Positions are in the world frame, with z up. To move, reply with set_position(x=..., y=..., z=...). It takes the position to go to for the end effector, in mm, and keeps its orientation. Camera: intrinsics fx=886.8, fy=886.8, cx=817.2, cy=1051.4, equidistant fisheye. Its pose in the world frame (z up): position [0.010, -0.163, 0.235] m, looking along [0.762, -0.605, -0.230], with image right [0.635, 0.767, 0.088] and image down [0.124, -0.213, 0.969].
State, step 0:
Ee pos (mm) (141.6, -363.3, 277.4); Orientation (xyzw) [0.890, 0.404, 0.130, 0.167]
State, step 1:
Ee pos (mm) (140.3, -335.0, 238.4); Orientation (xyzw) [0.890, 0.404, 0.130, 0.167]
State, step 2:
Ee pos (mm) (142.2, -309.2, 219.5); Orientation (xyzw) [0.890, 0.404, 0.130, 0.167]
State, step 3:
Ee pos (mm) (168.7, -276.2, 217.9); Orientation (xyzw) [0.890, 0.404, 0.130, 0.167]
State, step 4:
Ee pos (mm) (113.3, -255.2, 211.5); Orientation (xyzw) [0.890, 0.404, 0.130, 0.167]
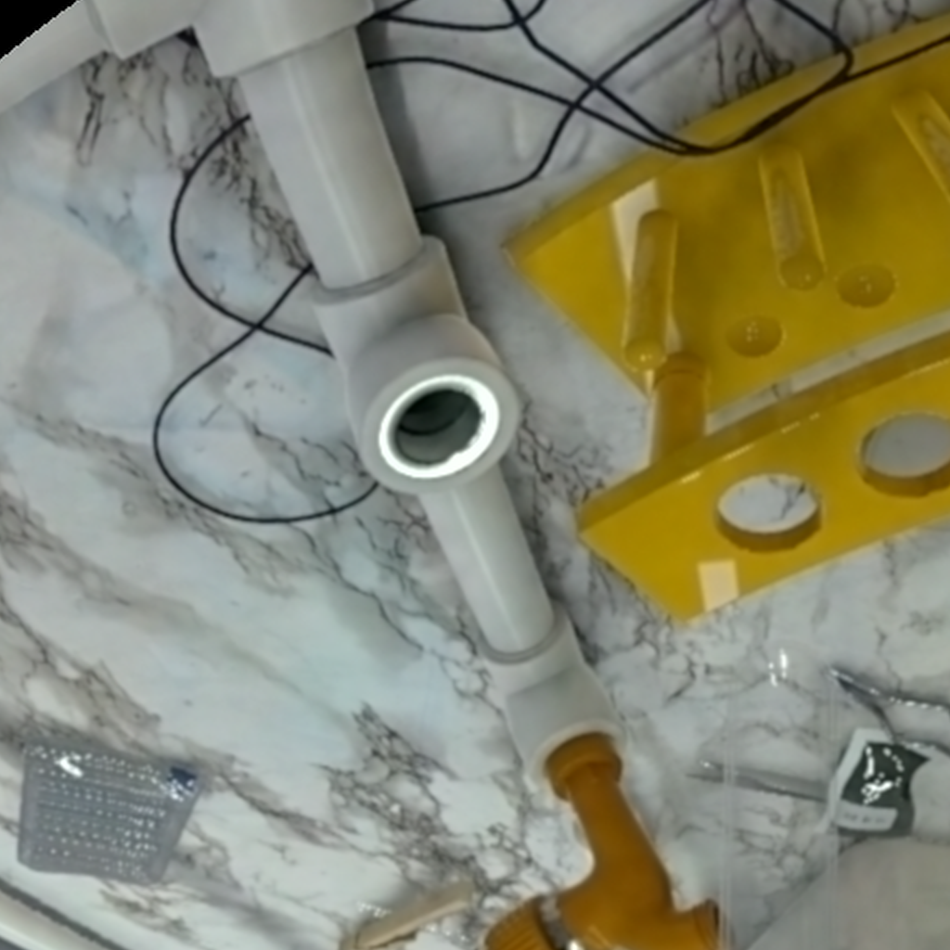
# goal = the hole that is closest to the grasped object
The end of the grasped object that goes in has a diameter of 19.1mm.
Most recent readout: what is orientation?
[0.890, 0.404, 0.130, 0.167]

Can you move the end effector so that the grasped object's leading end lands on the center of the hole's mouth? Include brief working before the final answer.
Now at (113.3, -255.2, 211.5)
Move by (-0.6, -0.1, -36.1)
x: 113.3 - 0.6 = 112.7
y: -255.2 - 0.1 = -255.3
z: 211.5 - 36.1 = 175.4
Answer: set_position(x=112.7, y=-255.3, z=175.4)

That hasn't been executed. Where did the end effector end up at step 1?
(140.3, -335.0, 238.4)

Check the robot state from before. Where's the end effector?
(113.3, -255.2, 211.5)

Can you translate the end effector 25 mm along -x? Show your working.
Now at (113.3, -255.2, 211.5)
Move by (-25.0, 0.0, 0.0)
x: 113.3 - 25.0 = 88.3
y: -255.2 + 0.0 = -255.2
z: 211.5 + 0.0 = 211.5
Answer: set_position(x=88.3, y=-255.2, z=211.5)
